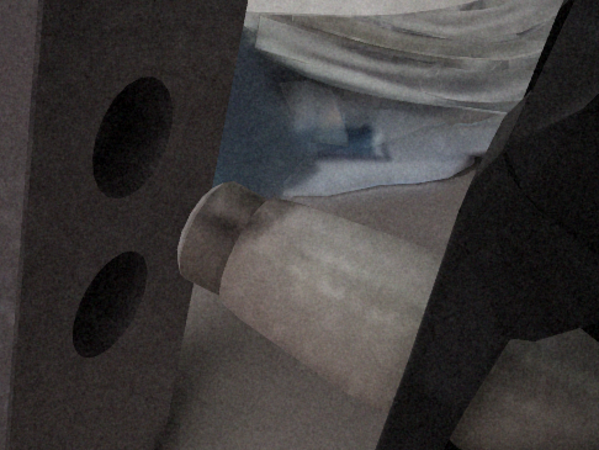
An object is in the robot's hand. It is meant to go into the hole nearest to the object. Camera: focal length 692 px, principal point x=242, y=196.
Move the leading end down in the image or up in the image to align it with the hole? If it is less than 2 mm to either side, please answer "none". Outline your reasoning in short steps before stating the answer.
Leading end at x=202, y=226, hole at x=135, y=138
Gap along the axis ≈ 25.5 mm
Pushed straight in, it lands at x=107, y=184
Its miss has a component of 53.0 px down in the image
Scale that way ≈ 4.43 px/mm
Offset = 53.0 / 4.43 = 12.0 mm
So: Up

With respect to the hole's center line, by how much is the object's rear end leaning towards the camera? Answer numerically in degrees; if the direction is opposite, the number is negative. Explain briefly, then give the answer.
If it were straight, the object would be seen about 66° from end-on
It's seen about 69° from end-on
Its rear end leans 69 - 66 = 3° farther from the camera, so its leading end points closer to the camera
So: -3

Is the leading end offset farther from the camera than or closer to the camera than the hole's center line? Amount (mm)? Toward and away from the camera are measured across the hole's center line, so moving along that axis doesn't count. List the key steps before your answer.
Leading end at x=202, y=226, hole at x=135, y=138
Gap along the axis ≈ 25.5 mm
Pushed straight in, it lands at x=107, y=184
Its miss has a component of 8.2 px closer to the camera
Scale that way ≈ 2.42 px/mm
Offset = 8.2 / 2.42 = 3.4 mm
So: Closer, 3.4 mm

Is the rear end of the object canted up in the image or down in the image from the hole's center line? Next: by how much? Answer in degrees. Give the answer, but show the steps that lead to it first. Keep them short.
Leading end at x=202, y=226
50 mm back along its center line: x=425, y=340
If it were straight, that would be at x=431, y=326
The difference has a component of 15.7 px down in the image
At about 5.43 px/mm, that's 15.7 / 5.43 = 2.9 mm
Its rear end leans asin(2.9 / 50) = 3° that way, so its leading end points up in the image
So: Down, 3°
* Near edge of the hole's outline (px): x=101, y=121
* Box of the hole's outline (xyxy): [92, 76, 172, 198]
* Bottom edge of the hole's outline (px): x=110, y=198
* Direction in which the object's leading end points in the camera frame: [-0.85, -0.41, 0.32]
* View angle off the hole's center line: 58°
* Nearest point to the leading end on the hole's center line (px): x=230, y=176
